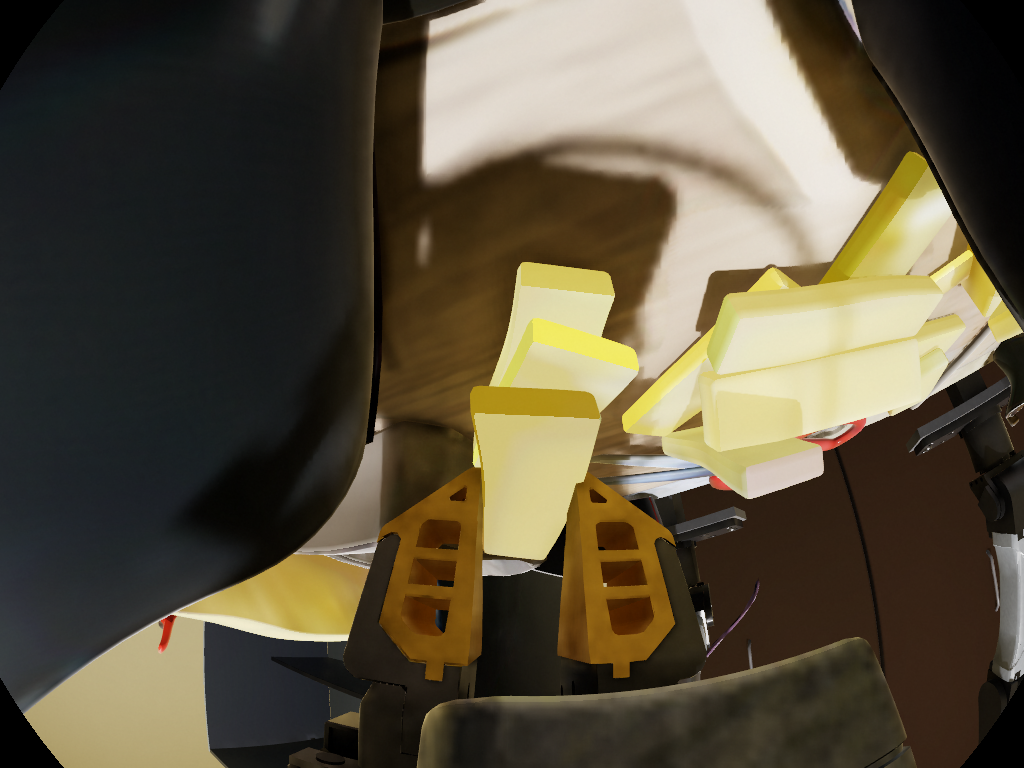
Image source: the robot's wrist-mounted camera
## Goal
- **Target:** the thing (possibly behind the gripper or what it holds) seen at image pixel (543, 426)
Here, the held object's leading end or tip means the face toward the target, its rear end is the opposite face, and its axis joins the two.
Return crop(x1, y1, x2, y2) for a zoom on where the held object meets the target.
crop(360, 300, 710, 650)
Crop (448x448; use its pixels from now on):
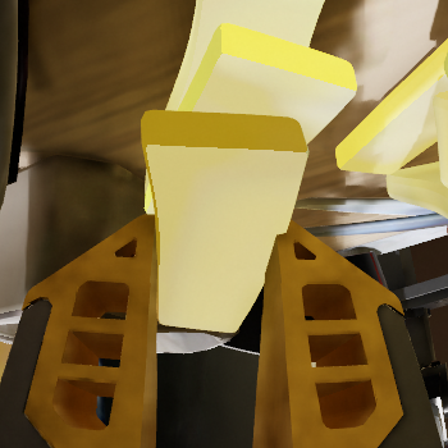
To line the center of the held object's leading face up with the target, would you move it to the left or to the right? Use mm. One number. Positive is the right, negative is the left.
8
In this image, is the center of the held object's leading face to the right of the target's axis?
No
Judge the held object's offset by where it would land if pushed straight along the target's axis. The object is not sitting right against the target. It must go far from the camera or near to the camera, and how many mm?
Near to the camera, by 21 mm.
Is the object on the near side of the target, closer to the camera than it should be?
No
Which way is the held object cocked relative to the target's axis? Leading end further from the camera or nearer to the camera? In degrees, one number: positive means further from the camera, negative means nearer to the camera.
13
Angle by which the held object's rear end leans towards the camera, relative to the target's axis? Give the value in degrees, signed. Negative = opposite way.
13
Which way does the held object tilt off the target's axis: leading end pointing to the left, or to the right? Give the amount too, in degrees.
Right, 3 degrees
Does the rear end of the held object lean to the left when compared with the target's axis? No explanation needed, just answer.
Yes
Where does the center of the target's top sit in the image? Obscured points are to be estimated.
(234, 161)
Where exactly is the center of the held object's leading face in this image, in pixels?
(210, 237)
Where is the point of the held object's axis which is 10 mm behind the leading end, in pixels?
(211, 271)
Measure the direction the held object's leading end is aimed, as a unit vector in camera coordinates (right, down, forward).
[0.01, -0.72, 0.70]
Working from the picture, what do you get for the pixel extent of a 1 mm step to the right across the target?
4.2
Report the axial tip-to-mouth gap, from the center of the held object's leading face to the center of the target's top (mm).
12 mm
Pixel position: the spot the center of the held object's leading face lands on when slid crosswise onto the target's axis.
(239, 208)
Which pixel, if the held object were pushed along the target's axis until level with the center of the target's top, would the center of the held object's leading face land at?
(207, 196)
